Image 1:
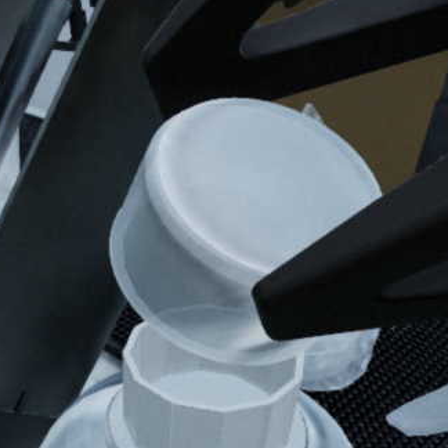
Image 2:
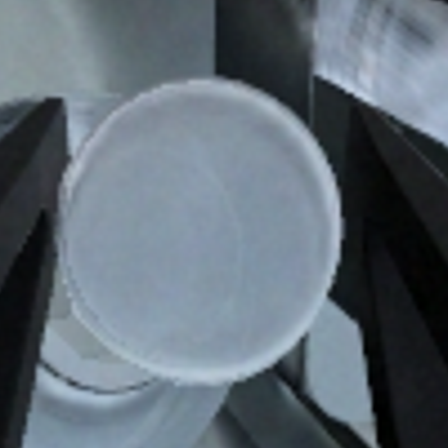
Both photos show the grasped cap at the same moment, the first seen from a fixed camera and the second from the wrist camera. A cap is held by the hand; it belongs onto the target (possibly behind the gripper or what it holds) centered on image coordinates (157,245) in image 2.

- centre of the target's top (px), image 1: (213, 351)
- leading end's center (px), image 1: (224, 262)
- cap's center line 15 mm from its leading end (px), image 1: (257, 202)
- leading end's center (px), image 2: (203, 228)
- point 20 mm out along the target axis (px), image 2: (205, 227)
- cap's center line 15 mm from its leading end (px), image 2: (205, 216)
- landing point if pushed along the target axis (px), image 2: (154, 246)
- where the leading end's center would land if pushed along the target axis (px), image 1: (215, 352)
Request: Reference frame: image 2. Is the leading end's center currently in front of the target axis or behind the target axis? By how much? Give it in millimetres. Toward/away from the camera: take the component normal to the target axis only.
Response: 0 mm
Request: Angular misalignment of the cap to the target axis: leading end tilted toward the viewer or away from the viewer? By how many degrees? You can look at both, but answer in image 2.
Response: 24° away
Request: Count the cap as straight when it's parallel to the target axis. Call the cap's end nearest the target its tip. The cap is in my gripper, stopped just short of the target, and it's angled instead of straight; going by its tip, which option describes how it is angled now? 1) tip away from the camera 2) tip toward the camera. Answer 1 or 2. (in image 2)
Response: 1
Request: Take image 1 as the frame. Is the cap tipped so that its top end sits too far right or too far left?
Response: right
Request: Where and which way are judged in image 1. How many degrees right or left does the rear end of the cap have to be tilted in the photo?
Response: 16° left.
